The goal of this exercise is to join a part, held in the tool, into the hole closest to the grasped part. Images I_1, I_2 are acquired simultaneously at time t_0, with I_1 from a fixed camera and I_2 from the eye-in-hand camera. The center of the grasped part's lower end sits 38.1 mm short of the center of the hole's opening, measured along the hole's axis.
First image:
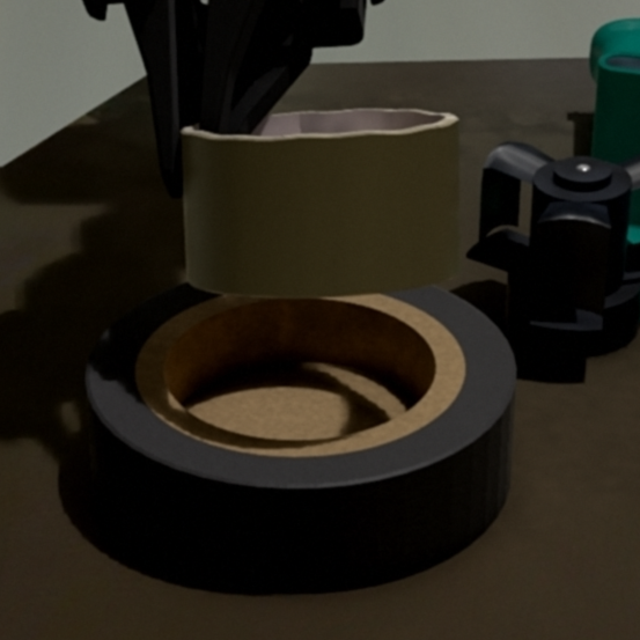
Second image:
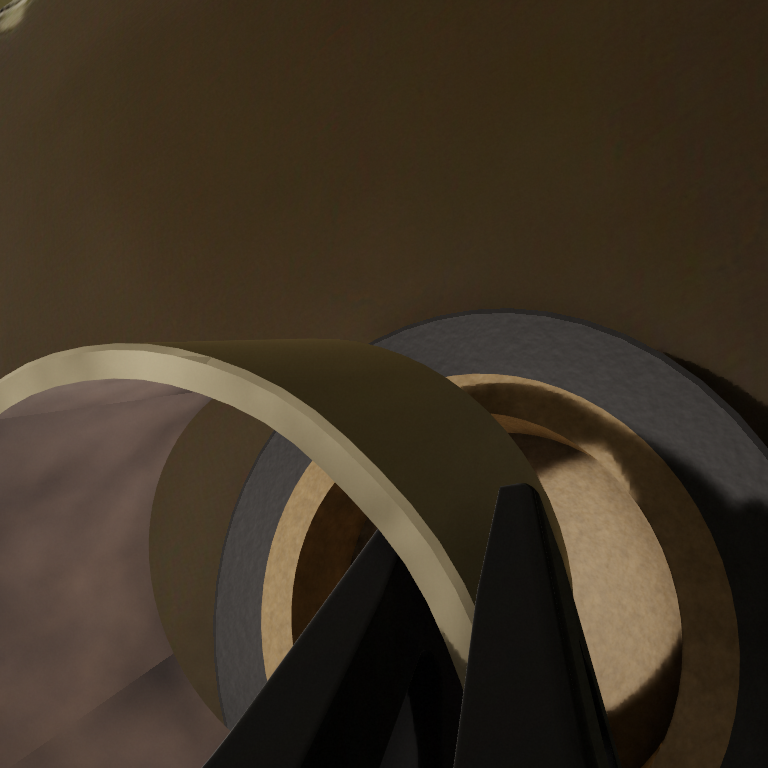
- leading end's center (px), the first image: [322, 275]
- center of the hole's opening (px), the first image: [298, 365]
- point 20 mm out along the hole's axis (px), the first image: [298, 311]
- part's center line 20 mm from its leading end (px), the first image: [321, 211]
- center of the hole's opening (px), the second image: [458, 612]
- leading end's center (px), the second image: [325, 579]
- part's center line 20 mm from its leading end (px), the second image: [265, 626]
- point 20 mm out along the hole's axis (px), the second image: [418, 617]
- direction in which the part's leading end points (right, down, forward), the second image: [0.36, -0.08, 0.93]
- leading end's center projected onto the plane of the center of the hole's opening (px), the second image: [418, 577]
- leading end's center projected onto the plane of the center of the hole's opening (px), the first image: [323, 379]
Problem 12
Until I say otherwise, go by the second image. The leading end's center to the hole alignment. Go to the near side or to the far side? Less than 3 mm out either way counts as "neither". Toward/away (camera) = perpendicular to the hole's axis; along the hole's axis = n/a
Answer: near side
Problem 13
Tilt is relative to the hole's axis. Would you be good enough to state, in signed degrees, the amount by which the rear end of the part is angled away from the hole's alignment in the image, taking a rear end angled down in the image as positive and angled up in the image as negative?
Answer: +20°
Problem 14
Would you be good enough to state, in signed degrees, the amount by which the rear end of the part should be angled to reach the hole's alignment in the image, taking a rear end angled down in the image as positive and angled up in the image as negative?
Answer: -20°
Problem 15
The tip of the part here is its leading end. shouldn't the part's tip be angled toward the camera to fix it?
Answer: yes
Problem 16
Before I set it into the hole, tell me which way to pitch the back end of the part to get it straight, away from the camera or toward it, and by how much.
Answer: Away from the camera by 4°
